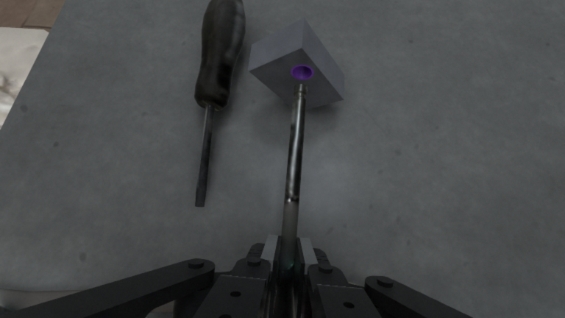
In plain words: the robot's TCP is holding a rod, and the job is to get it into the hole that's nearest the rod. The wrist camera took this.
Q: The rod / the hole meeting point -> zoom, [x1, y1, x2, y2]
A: [270, 40, 370, 140]
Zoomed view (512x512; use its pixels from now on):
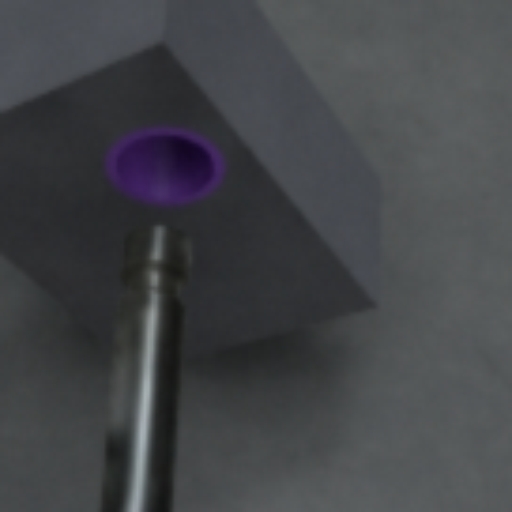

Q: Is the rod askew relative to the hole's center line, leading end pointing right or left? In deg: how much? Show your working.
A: Leading end at (157, 241)
20 mm back along its center line: (144, 398)
If it were straight, that would be at (145, 393)
The difference has a component of 0.4 px left
At about 8.93 px/mm, that's 0.4 / 8.93 = 0.0 mm
Its rear end leans asin(0.0 / 20) = 0° that way
Answer: 0°

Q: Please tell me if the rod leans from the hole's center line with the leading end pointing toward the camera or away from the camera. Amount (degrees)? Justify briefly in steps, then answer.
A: If it were straight, the rod would be seen about 55° from end-on
It's seen about 59° from end-on
Its rear end leans 59 - 55 = 4° away from the camera, so its leading end points toward the camera
Answer: 4° toward

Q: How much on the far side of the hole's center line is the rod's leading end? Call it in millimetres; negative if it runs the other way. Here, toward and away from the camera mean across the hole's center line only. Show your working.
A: Leading end at (157, 241), hole at (164, 167)
Gap along the axis ≈ 10.0 mm
Pushed straight in, it lands at (162, 170)
Its miss has a component of 2.6 px away from the camera
Scale that way ≈ 5.48 px/mm
Offset = 2.6 / 5.48 = 0.5 mm
Answer: +0.5
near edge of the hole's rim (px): (167, 134)
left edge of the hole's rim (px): (116, 165)
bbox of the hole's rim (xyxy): [116, 134, 214, 198]
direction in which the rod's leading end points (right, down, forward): [0.09, -0.96, 0.26]
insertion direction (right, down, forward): [0.09, -0.94, 0.33]
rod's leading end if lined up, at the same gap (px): (159, 238)
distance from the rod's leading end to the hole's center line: 0.5 mm
